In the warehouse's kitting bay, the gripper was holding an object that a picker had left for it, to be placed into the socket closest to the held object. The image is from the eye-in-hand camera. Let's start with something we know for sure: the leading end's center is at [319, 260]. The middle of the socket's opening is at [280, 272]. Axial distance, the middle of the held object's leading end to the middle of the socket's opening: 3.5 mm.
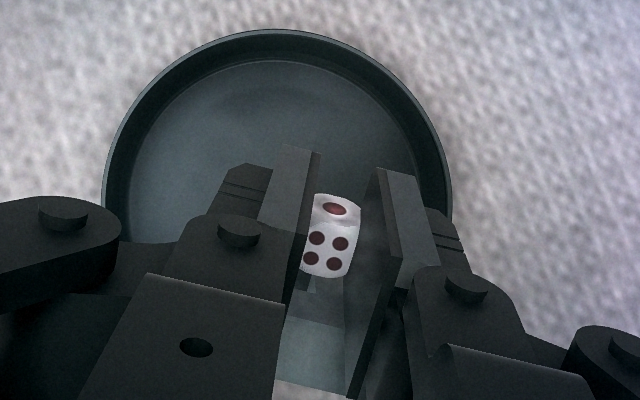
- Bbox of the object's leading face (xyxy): [287, 238, 348, 284]
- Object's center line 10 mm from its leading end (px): [333, 213]
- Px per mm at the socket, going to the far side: 1.8
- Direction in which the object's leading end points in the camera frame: [-0.24, 0.86, 0.45]
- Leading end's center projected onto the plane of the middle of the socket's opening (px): [313, 278]

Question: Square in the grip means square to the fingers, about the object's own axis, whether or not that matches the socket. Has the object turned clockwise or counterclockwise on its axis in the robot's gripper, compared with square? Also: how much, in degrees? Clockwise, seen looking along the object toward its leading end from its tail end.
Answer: Counterclockwise, 1°

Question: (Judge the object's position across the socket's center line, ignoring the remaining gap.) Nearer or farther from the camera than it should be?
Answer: farther

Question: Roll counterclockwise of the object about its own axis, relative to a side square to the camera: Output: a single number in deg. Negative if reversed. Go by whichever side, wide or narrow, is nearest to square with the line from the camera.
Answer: 6

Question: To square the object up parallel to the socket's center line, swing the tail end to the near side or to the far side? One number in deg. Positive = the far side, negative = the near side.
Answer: 15

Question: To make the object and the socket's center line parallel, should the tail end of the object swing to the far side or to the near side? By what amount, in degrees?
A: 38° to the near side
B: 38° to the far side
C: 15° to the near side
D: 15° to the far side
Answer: D

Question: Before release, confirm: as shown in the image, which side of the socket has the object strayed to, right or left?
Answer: Right

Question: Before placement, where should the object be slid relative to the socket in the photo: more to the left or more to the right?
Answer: It should be slid more to the left.
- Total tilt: 15°
